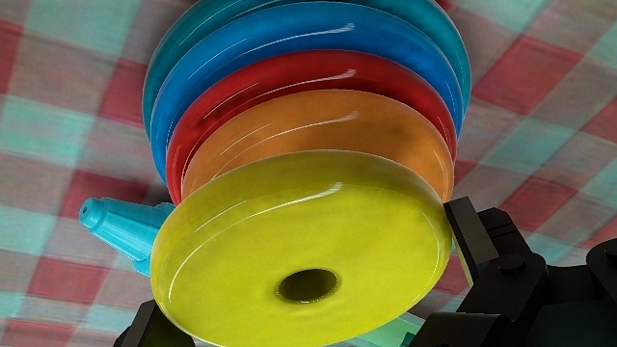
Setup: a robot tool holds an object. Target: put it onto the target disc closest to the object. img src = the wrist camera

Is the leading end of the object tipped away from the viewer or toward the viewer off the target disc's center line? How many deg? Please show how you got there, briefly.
If it were straight, the object would be seen about 55° from end-on
It's seen about 56° from end-on
Its rear end leans 56 - 55 = 1° away from the viewer, so its leading end points toward the viewer
Answer: Toward, 1°
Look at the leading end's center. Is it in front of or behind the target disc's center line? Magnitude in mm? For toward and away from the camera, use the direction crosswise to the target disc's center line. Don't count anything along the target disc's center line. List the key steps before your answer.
Leading end at (299, 241), target disc at (321, 213)
Gap along the axis ≈ 29.0 mm
Pushed straight on, it lands at (287, 159)
Its miss has a component of 57.7 px toward the viewer
Scale that way ≈ 2.09 px/mm
Offset = 57.7 / 2.09 = 27.6 mm
Answer: In front, 27.6 mm
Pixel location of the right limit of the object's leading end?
(435, 214)
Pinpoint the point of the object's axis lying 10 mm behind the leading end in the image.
(305, 273)
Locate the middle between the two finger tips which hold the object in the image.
(314, 276)
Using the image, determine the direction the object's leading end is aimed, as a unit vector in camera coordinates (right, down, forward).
[-0.17, -0.75, 0.64]
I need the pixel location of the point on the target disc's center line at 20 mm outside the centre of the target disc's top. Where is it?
(330, 265)
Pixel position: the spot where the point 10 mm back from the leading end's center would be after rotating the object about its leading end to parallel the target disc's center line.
(303, 273)
